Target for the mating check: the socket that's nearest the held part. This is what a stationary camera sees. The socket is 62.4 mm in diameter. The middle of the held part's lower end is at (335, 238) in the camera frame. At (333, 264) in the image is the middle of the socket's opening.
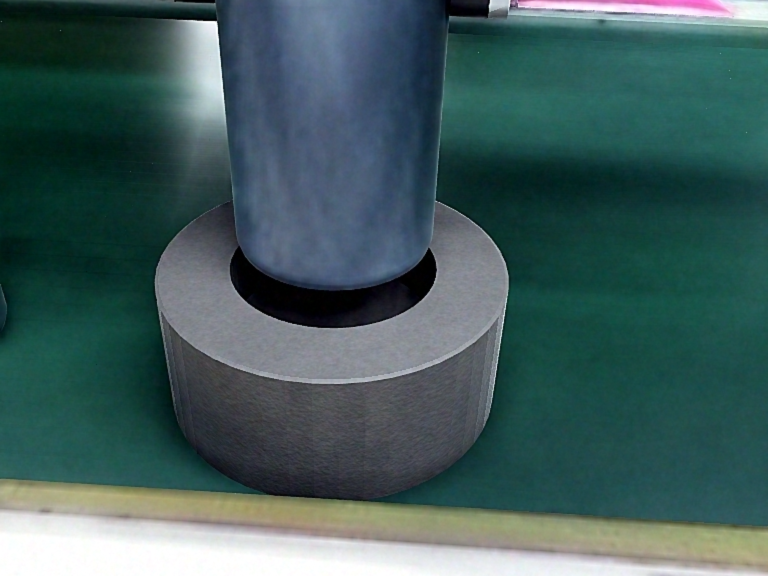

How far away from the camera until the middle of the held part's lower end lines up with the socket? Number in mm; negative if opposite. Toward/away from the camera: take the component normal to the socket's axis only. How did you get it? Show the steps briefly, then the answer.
Bottom at (335, 238), socket at (333, 264)
Gap along the axis ≈ 4.4 mm
Pushed straight in, it lands at (335, 250)
Its miss has a component of 13.6 px farther from the camera
Scale that way ≈ 1.8 px/mm
Offset = 13.6 / 1.8 = 7.6 mm
Final answer: -7.6
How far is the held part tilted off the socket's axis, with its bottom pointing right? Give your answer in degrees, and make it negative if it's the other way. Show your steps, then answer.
Bottom at (335, 238)
50 mm back along its center line: (334, 83)
If it were straight, that would be at (334, 83)
The difference has a component of 0.3 px left
At about 3.68 px/mm, that's 0.3 / 3.68 = 0.1 mm
Its upper end leans asin(0.1 / 50) = 0° that way
Final answer: 0
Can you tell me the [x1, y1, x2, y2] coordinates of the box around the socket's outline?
[229, 211, 435, 328]
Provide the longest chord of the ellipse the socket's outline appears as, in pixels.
206 px
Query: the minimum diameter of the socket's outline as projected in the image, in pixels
116 px
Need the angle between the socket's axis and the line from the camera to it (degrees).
56°
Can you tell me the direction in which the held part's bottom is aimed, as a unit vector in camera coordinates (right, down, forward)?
[-0.03, 0.81, 0.59]
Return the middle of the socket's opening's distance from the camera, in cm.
25.0 cm
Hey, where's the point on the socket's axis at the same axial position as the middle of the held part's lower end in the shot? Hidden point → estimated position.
(333, 251)
